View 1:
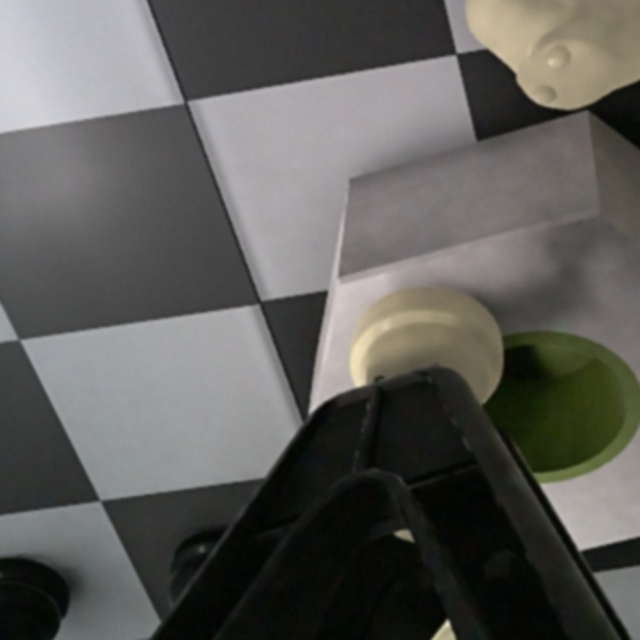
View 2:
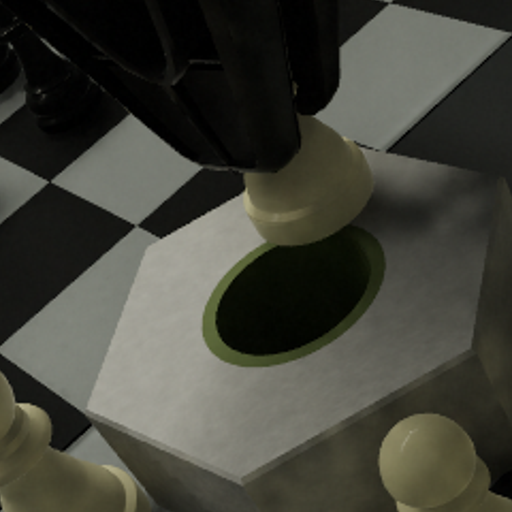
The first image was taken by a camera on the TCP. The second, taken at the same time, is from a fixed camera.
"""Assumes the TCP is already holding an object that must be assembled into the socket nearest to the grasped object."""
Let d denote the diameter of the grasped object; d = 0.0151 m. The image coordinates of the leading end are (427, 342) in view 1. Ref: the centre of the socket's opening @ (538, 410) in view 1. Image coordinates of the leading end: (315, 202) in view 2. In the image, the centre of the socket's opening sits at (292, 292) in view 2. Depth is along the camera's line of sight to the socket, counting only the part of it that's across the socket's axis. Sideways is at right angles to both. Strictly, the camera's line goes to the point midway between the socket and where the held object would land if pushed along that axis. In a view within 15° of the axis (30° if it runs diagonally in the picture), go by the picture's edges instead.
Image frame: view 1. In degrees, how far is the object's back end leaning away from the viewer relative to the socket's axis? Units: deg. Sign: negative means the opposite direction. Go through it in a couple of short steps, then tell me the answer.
Leading end at (427, 342)
10 mm back along its center line: (424, 413)
If it were straight, that would be at (424, 414)
The difference has a component of 0.3 px toward the viewer
At about 7.6 px/mm, that's 0.3 / 7.6 = 0.0 mm
Its back end leans asin(0.0 / 10) = 0° that way
So: 0

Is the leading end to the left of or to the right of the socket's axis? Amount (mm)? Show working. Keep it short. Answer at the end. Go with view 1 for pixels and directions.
Leading end at (427, 342), socket at (538, 410)
Gap along the axis ≈ 0.0 mm
Pushed straight in, it lands at (427, 342)
Its miss has a component of 110.1 px to the left
Scale that way ≈ 9.73 px/mm
Offset = 110.1 / 9.73 = 11.3 mm
So: Left, 11.3 mm

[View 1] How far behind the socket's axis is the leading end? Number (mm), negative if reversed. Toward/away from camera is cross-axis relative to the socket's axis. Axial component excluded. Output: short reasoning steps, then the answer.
View 1: leading end at (427, 342), socket at (538, 410)
View 2: leading end at (315, 202), socket at (292, 292)
Let g be the gap along the axis, d the offset away from view 1's camera, and s the offset to the right in view 1
s ≈ -11.3 mm
In view 1 it looks -7.3 mm out along the axis: 0.71 g + 0.71 d + 0.04 s = -7.3
In view 2 it looks 7.7 mm across the axis (right is positive): -0.98 d + 0.18 s = 7.7
Solving: g = 0.3 mm, d = -9.9 mm
So: -9.9
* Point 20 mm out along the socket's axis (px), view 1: (546, 565)
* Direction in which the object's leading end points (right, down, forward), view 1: [-0.04, -0.56, 0.83]
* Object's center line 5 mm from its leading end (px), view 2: (297, 169)
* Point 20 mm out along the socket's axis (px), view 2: (208, 151)
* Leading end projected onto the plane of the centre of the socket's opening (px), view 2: (315, 202)
